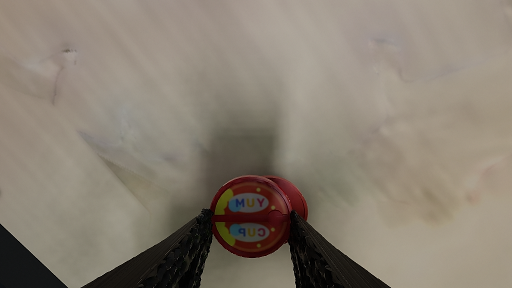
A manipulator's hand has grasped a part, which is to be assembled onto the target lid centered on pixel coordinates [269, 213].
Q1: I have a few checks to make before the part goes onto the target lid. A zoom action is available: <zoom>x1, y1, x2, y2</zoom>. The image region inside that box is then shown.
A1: <zoom>120, 68, 340, 288</zoom>
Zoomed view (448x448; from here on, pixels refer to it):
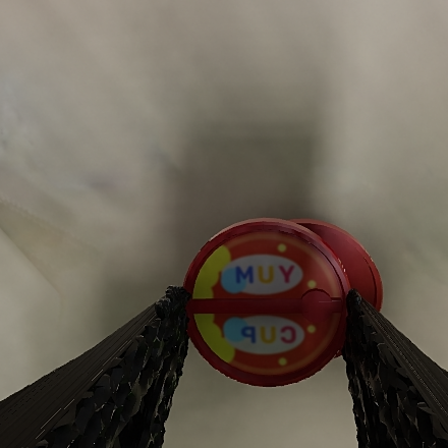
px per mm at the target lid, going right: 3.1
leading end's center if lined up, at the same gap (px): [304, 310]
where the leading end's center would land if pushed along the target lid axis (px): [268, 285]

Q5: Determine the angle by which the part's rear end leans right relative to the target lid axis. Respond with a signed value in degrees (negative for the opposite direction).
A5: 0
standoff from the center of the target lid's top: 6.9 mm
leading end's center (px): [267, 299]
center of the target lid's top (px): [303, 296]
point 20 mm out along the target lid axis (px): [306, 344]

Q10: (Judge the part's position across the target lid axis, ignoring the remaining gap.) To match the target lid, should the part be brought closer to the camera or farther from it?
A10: Farther

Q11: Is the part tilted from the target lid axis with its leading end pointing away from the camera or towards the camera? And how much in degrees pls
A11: 5 degrees away

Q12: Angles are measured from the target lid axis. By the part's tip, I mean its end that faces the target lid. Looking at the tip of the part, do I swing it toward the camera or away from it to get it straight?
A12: Toward
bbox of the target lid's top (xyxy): [226, 223, 381, 363]
